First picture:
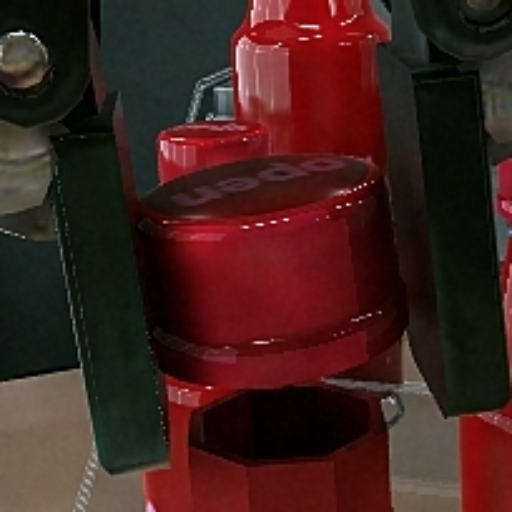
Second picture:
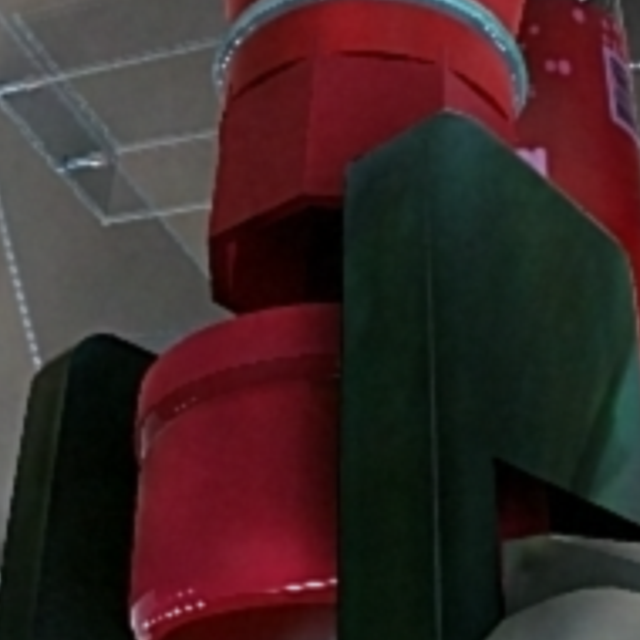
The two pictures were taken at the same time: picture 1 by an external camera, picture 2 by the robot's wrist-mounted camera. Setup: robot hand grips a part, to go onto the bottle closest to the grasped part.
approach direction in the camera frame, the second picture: [0.04, -0.89, 0.46]
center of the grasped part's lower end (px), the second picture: (348, 416)
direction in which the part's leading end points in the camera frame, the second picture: [0.00, -0.85, 0.52]
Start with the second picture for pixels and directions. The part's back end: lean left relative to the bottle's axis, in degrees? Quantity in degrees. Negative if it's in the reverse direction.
-2
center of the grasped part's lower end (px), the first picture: (279, 331)
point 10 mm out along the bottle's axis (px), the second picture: (352, 406)
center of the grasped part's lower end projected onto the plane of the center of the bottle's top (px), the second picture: (356, 279)
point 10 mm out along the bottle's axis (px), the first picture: (281, 338)
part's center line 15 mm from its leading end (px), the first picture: (260, 204)
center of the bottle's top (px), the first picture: (286, 420)
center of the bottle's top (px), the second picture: (359, 283)
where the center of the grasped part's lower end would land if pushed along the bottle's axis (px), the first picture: (285, 422)
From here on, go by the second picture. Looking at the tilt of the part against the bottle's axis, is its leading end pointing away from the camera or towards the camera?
away
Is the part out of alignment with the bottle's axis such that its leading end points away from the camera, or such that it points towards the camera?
away
